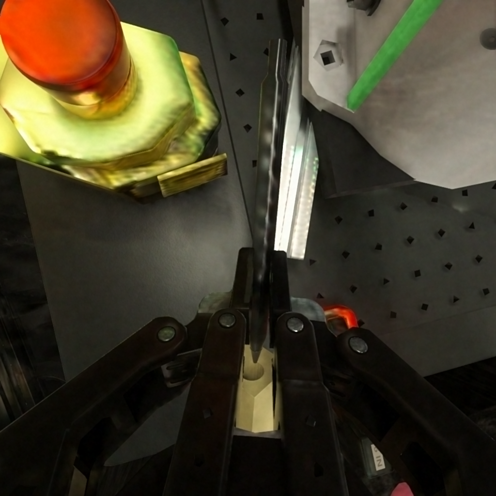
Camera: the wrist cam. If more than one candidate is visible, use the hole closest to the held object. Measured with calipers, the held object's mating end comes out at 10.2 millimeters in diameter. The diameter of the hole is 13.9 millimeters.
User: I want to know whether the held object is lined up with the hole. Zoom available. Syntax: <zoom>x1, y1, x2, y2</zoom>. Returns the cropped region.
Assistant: <zoom>210, 280, 330, 400</zoom>
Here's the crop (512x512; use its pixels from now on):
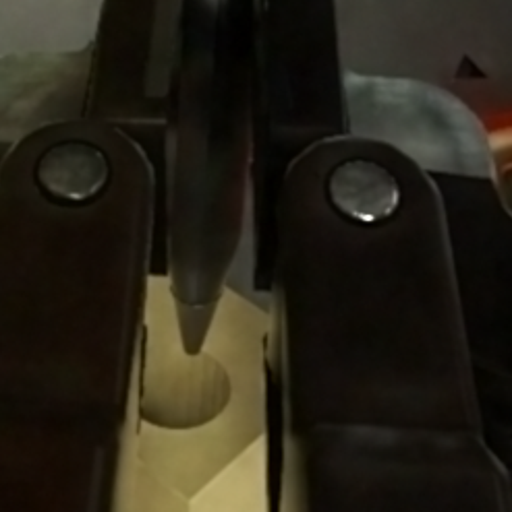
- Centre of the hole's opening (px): (175, 384)
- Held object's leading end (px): (192, 349)
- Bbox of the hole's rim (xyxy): [119, 343, 231, 429]
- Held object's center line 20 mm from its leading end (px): (201, 220)
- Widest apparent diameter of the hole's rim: 112 px
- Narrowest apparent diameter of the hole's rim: 85 px
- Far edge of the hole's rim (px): (178, 343)
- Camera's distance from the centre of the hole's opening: 16.7 cm
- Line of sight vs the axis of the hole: 45°
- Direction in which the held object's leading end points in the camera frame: [-0.05, 0.92, 0.39]
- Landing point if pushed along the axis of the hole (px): (190, 367)
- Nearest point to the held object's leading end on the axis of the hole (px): (176, 366)
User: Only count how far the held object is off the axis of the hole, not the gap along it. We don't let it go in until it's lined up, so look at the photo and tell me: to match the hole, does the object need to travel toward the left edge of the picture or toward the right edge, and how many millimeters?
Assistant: Toward the left edge, 1.8 mm
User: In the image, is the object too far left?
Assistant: No
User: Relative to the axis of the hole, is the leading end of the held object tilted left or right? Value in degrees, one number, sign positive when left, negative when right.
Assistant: 0
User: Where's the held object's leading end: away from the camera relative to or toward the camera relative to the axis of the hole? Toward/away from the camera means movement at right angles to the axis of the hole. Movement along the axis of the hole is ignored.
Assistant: Away
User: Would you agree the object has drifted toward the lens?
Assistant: No
